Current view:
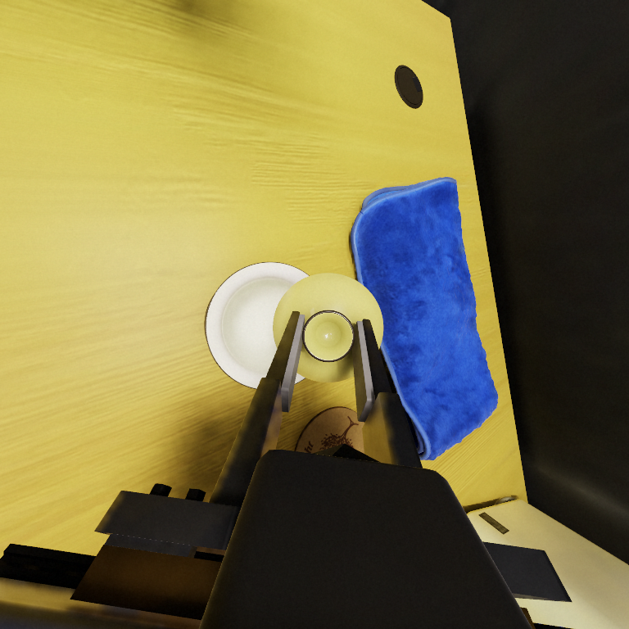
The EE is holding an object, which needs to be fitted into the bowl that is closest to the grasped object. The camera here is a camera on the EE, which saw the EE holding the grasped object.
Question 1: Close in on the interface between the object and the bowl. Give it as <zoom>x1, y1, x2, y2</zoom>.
<zoom>140, 90, 490, 440</zoom>
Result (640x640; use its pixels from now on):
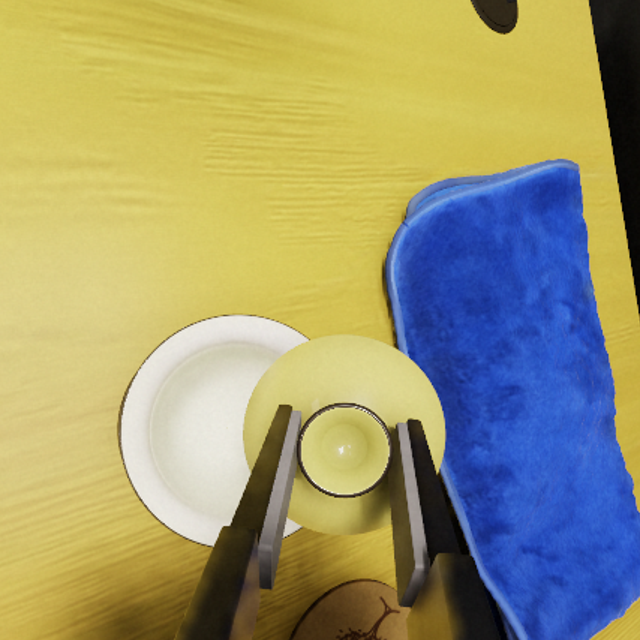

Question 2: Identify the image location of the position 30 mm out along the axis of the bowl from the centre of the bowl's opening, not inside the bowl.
(276, 432)

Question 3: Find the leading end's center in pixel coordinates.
(342, 436)

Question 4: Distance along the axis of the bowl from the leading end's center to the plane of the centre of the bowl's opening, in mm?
Can't tell exactly when looking along the axis: probably 14 to 29 mm. A side view would help.

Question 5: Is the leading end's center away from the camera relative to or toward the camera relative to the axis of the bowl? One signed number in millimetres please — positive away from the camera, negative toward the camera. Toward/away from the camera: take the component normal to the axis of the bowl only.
29.9

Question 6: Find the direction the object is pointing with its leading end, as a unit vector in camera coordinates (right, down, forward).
[0.05, -0.07, 1.00]

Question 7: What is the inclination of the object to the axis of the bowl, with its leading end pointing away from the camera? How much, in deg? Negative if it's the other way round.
27

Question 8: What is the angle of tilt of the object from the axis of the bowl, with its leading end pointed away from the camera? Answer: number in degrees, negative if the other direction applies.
27

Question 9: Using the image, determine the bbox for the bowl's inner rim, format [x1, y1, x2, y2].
[127, 321, 348, 543]

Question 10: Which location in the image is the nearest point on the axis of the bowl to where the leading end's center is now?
(266, 431)

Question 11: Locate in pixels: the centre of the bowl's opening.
(252, 430)

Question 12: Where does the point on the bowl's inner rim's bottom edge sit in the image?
(243, 544)

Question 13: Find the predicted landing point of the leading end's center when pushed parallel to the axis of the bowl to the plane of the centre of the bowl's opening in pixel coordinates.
(321, 434)

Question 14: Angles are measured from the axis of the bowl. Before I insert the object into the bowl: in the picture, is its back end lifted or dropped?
Dropped

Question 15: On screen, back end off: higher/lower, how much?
Lower, 8°
